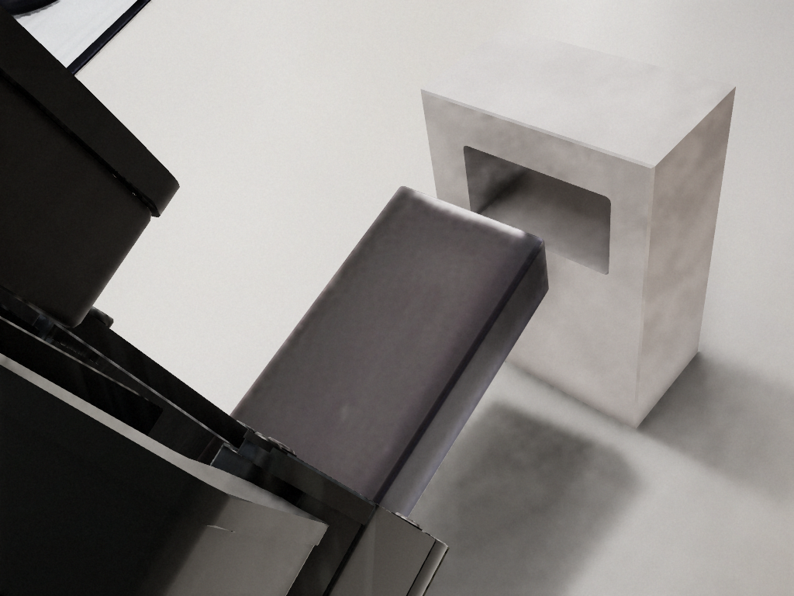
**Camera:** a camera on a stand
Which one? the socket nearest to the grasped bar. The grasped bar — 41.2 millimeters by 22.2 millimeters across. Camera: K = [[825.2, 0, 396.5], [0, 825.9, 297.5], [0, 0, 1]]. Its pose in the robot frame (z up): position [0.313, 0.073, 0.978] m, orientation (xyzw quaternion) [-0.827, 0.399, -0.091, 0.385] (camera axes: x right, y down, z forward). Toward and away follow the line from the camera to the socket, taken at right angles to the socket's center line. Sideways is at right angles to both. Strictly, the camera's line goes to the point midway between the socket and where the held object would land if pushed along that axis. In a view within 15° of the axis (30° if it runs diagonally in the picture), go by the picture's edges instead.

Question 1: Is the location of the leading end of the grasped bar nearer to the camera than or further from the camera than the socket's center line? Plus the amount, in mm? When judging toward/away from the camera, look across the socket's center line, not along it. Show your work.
Leading end at (475, 235), socket at (534, 209)
Gap along the axis ≈ 12.1 mm
Pushed straight in, it lands at (504, 209)
Its miss has a component of 22.3 px further from the camera
Scale that way ≈ 2.42 px/mm
Offset = 22.3 / 2.42 = 9.2 mm
=> further, 9.2 mm
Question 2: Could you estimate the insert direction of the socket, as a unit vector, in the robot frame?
[1.00, 0.00, 0.00]
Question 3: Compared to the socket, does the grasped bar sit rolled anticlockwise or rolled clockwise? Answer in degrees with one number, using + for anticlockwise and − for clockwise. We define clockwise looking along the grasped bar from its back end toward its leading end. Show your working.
Across its leading end, its midline runs from (408, 209) to (548, 264)
Matched to the socket, that would run from (410, 214) to (548, 259)
So it's rolled about 6° clockwise
=> -6
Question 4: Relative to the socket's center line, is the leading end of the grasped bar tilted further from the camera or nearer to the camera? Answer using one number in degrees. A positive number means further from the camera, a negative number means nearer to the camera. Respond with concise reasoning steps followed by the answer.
If it were straight, the grasped bar would be seen about 56° from end-on
It's seen about 62° from end-on
Its back end leans 62 - 56 = 6° further from the camera, so its leading end points nearer to the camera
=> -6
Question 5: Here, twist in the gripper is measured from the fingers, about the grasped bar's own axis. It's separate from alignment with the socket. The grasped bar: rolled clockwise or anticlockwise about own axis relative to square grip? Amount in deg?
clockwise, 1°
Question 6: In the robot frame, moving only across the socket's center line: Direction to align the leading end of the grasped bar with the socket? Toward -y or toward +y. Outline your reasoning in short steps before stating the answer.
Move toward the bottom of the picture ≈ 5.0 mm, along [0.00, -0.79, -0.62]
Move further from the camera ≈ -9.2 mm, along [0.00, 0.62, -0.79]
y: 5.0 × -0.79 + -9.2 × 0.62 = -9.7 mm
=> -y
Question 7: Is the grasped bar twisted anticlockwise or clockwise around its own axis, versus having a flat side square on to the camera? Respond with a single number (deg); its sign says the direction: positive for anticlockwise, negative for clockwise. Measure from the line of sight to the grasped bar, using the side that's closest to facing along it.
26
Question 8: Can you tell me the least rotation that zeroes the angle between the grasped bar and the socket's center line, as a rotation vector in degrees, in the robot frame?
[0, 12, -6]
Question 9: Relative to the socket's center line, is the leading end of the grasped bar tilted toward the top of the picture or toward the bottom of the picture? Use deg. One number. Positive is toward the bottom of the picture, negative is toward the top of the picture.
-12
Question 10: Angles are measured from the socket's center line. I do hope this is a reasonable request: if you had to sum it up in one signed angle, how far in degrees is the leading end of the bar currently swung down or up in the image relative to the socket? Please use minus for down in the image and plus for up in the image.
+12°
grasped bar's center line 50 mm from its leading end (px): (367, 394)
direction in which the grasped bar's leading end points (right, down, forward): [0.54, -0.76, 0.36]
